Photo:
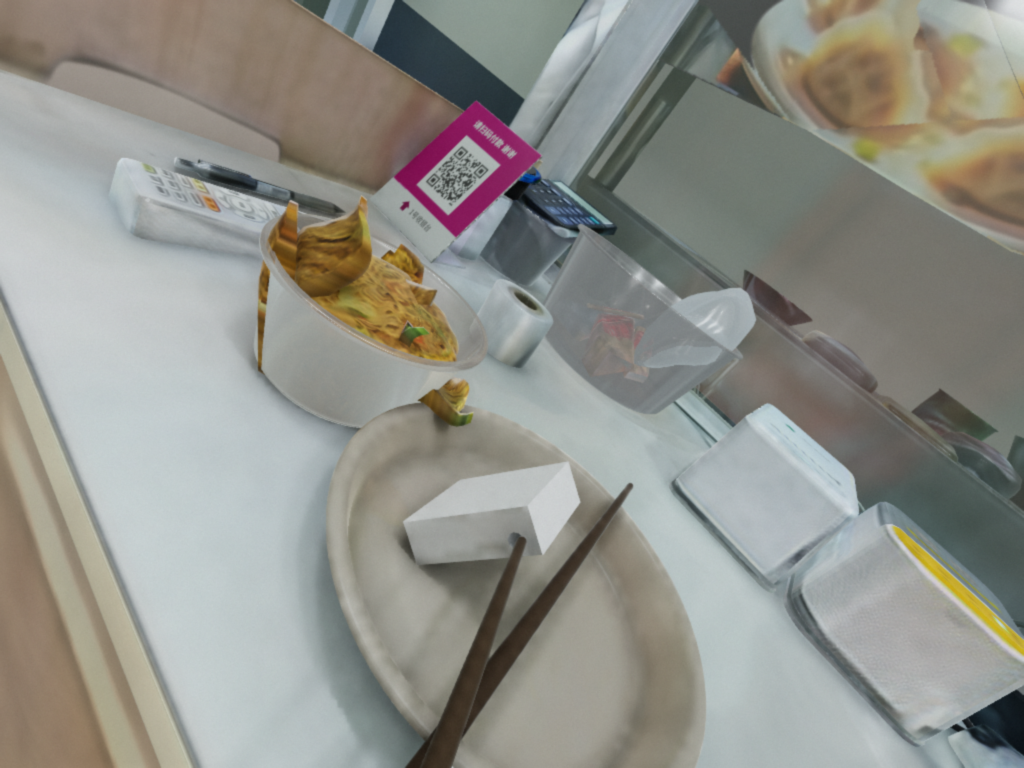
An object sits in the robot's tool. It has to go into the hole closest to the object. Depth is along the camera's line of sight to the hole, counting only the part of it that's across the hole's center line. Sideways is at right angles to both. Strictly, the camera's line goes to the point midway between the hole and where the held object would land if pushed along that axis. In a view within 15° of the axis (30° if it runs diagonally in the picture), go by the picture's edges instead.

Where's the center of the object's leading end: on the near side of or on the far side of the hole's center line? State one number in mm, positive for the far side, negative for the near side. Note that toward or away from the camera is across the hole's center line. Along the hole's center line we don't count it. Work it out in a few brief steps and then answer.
Leading end at (522, 539), hole at (515, 540)
Gap along the axis ≈ 1.6 mm
Pushed straight in, it lands at (524, 537)
Its miss has a component of 8.2 px to the near side
Scale that way ≈ 2.14 px/mm
Offset = 8.2 / 2.14 = 3.8 mm
=> -3.8
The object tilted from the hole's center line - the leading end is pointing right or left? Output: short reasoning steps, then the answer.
Leading end at (522, 539)
50 mm back along its center line: (489, 626)
If it were straight, that would be at (455, 620)
The difference has a component of 30.0 px right
At about 3.59 px/mm, that's 30.0 / 3.59 = 8.4 mm
Its rear end leans asin(8.4 / 50) = 10° that way, so its leading end points left
=> Left
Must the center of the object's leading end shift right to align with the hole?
No
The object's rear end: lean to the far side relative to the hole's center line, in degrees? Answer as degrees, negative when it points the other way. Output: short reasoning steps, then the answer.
If it were straight, the object would be seen about 37° from end-on
It's seen about 31° from end-on
Its rear end leans 37 - 31 = 6° to the near side, so its leading end points to the far side
=> -6
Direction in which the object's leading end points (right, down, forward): [0.21, -0.20, 0.96]
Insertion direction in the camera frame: [0.41, -0.19, 0.89]
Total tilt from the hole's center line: 12°
